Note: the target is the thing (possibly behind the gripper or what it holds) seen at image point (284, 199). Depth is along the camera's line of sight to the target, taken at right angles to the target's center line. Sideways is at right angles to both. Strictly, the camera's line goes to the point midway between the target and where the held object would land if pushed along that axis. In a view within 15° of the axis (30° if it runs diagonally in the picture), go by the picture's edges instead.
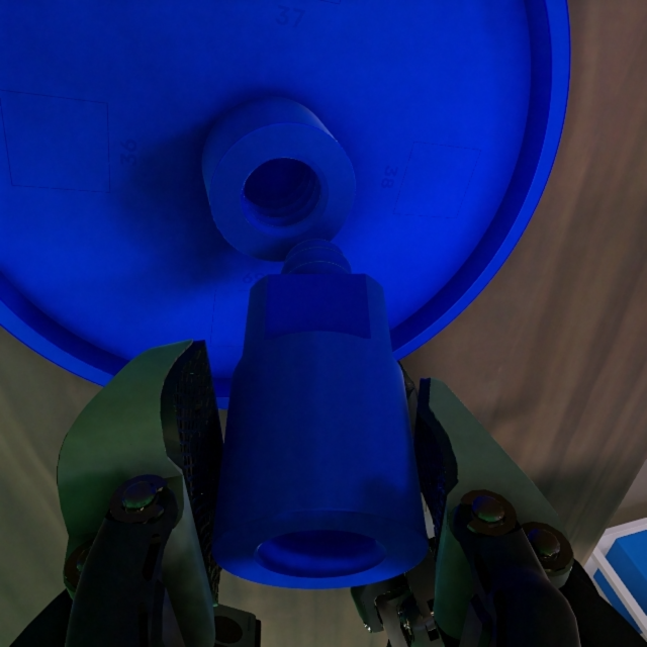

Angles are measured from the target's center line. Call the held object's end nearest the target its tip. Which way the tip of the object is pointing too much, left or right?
It points too much to the right.

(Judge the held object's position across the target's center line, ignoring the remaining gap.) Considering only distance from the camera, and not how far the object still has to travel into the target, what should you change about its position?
Move it closer to the camera

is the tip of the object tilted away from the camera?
no

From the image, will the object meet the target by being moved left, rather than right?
Yes
